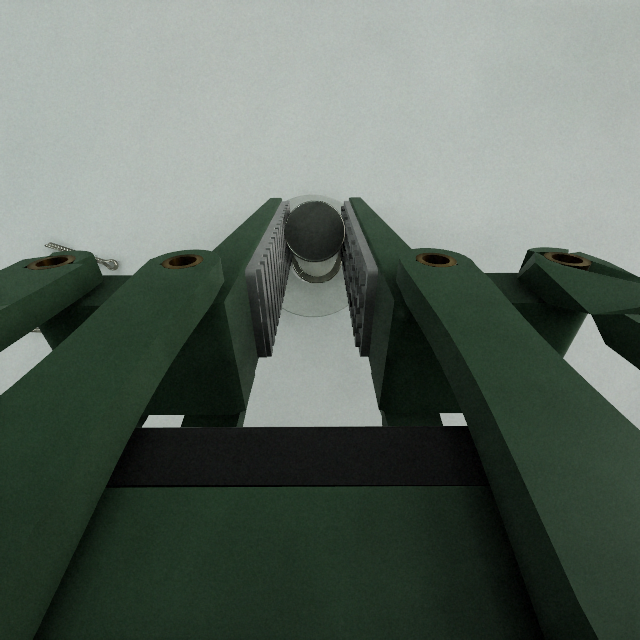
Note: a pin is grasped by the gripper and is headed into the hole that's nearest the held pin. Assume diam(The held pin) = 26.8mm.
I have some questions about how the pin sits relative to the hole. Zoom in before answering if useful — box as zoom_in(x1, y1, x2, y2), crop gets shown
zoom_in(270, 200, 380, 310)
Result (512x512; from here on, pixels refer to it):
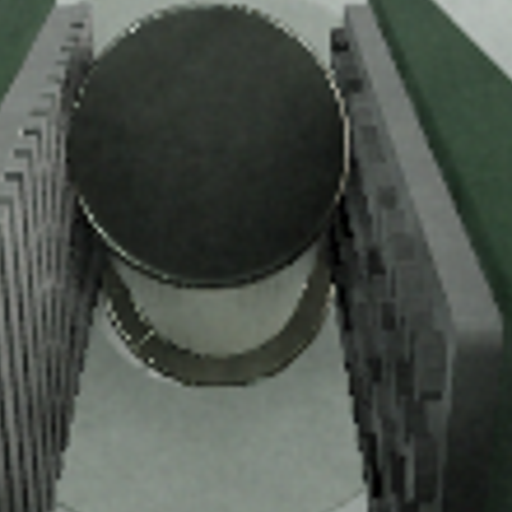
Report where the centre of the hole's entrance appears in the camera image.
(200, 272)
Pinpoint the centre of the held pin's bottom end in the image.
(218, 273)
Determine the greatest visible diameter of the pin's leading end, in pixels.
237 px
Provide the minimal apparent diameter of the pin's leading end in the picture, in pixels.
232 px
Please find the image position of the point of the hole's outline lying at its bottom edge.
(200, 386)
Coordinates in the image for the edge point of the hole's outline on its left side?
(85, 272)
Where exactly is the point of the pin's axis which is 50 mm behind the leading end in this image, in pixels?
(211, 189)
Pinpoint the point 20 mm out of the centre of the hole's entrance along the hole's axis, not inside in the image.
(198, 273)
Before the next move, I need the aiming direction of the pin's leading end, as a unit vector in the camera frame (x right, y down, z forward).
[0.00, -0.07, 1.00]
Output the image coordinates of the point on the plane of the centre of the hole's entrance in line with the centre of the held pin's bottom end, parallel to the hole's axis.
(217, 272)
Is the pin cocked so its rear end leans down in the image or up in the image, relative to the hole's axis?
up
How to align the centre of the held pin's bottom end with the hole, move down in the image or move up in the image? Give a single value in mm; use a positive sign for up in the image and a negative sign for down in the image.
0.0
